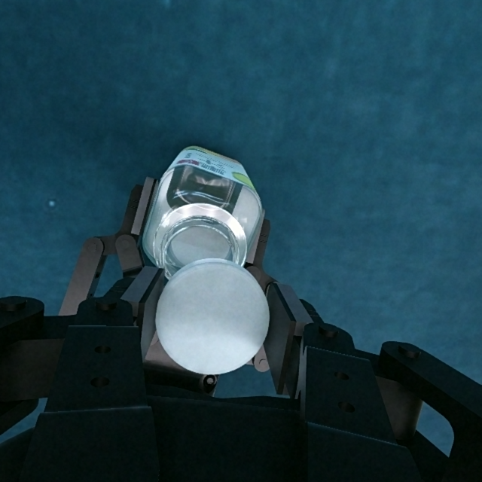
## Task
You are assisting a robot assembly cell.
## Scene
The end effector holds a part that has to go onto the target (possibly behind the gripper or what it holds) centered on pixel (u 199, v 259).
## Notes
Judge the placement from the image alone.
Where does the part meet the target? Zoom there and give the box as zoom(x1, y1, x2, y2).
zoom(80, 190, 300, 410)
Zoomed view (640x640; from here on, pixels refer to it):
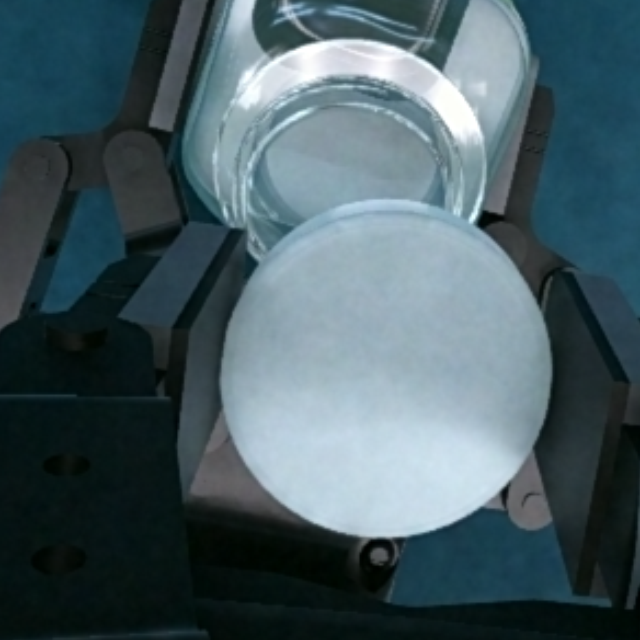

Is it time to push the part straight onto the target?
Not yet. Swing the part's tail end 16 degrees farther from the camera, pivoting on its leading end. Move the part 6.3 mm left and 7.1 mm closer to the camera. Then slide it straight on.
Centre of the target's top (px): (348, 204)
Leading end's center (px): (386, 353)
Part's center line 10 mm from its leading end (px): (388, 373)
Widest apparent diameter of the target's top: 217 px
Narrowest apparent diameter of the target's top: 197 px
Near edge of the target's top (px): (352, 100)
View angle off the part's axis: 14 degrees
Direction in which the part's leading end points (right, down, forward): [-0.09, -0.05, 0.99]
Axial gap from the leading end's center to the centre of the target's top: 31.8 mm
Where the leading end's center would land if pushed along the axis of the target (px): (387, 248)
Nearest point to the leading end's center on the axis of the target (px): (338, 300)
